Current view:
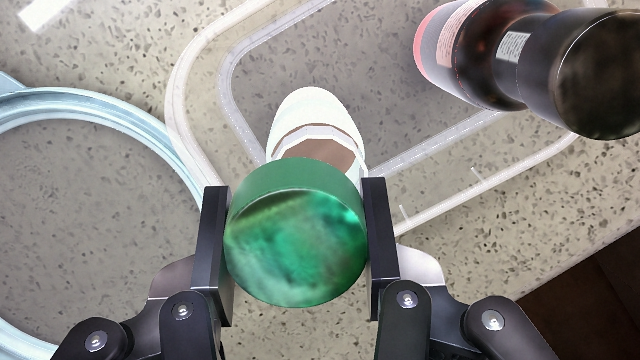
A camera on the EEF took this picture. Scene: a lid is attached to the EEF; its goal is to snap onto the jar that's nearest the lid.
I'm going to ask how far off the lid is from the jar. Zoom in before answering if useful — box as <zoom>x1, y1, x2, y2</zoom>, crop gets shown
<zoom>160, 70, 420, 330</zoom>
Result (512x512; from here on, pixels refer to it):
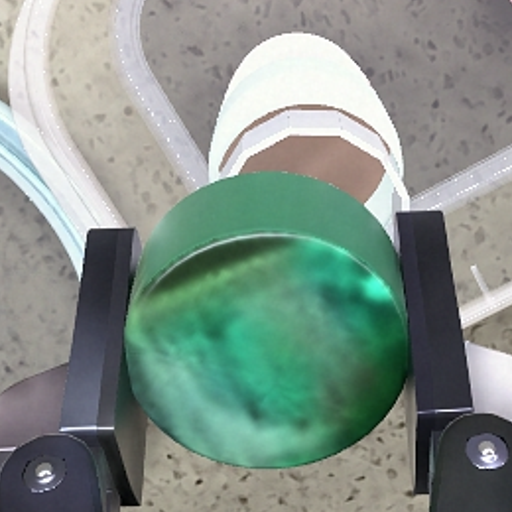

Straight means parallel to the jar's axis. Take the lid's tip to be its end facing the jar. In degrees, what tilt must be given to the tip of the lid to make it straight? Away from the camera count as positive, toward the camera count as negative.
+11°

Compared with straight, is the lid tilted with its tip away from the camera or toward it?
It's tilted with its tip toward the camera.

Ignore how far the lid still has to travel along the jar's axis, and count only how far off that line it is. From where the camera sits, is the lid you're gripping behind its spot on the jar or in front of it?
Behind

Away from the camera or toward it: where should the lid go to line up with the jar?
Toward it

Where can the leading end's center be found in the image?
[269, 291]

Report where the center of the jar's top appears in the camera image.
[312, 221]

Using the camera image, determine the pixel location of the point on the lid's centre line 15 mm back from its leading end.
[268, 349]

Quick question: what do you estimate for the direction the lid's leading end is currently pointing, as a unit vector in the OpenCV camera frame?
[-0.02, -0.48, 0.88]

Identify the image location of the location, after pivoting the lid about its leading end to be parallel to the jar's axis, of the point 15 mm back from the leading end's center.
[268, 332]

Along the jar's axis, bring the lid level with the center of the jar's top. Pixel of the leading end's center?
[271, 231]
